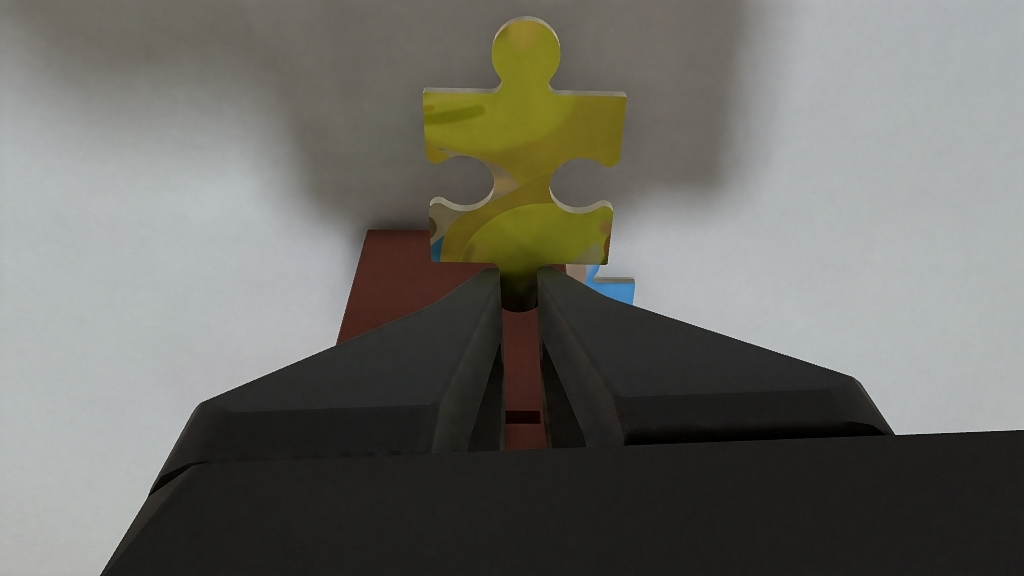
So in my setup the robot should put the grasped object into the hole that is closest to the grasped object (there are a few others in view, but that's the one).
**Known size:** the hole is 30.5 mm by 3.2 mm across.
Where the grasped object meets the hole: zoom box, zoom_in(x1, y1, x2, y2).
zoom_in(270, 0, 820, 550)
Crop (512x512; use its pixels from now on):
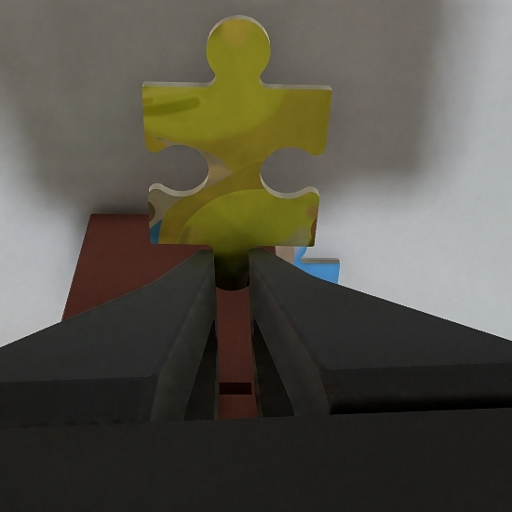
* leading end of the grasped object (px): (230, 287)
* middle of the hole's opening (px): (174, 387)
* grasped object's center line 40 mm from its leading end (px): (237, 82)
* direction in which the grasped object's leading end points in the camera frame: [-0.02, 0.81, 0.59]
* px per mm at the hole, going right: 5.1
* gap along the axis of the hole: 0.0197 m
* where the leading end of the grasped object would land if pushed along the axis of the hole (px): (229, 362)
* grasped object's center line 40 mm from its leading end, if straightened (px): (235, 84)
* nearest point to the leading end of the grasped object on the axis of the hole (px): (171, 312)

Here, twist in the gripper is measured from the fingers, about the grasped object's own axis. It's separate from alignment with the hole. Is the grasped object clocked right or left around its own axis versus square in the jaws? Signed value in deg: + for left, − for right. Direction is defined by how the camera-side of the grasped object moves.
+1.4

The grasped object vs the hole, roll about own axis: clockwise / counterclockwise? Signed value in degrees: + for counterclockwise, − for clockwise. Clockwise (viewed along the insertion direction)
-0.7

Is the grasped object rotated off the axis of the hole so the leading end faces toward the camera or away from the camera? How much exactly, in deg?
toward, 1.1°

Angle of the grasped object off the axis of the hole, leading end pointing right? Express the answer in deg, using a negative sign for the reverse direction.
-0.4

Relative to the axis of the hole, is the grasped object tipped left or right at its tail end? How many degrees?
right, 0.4°

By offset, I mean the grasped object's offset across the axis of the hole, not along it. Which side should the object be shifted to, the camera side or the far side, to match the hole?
The camera side, 6.9 mm.

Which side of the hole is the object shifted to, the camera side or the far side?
The far side, 6.9 mm.
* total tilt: 1.1°
